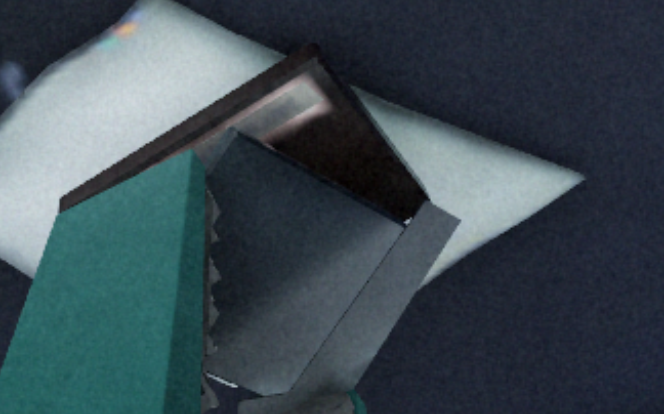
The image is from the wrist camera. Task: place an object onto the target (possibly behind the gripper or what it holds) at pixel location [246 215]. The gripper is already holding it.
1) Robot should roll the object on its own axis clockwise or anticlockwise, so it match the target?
clockwise
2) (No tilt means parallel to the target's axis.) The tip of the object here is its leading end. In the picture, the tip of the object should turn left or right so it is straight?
right
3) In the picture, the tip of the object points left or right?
left
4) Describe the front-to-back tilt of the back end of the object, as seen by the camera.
Leaning toward the camera
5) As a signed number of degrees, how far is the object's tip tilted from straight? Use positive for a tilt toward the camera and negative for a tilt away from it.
-13°
